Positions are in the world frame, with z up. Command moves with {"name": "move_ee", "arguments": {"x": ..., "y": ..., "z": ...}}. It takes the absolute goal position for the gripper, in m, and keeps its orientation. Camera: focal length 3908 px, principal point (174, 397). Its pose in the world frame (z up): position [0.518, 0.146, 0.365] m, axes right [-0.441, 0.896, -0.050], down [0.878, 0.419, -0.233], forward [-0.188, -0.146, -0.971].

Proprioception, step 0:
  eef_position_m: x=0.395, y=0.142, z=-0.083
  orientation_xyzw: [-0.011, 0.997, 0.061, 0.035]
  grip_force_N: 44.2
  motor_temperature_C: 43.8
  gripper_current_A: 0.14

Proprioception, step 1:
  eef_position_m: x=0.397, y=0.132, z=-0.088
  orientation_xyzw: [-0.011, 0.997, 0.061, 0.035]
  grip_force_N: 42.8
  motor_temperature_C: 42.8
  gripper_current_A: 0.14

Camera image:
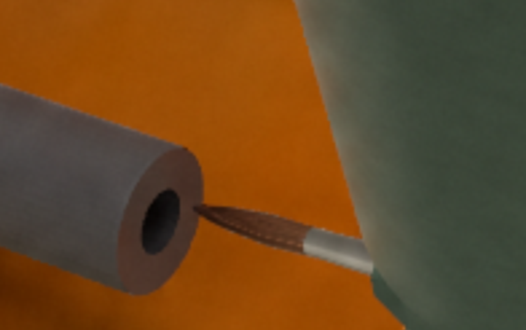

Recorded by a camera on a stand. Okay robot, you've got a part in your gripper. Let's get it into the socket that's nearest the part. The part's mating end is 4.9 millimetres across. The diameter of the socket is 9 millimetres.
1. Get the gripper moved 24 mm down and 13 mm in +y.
{"name": "move_ee", "arguments": {"x": 0.397, "y": 0.145, "z": -0.112}}
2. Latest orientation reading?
[-0.011, 0.997, 0.061, 0.035]
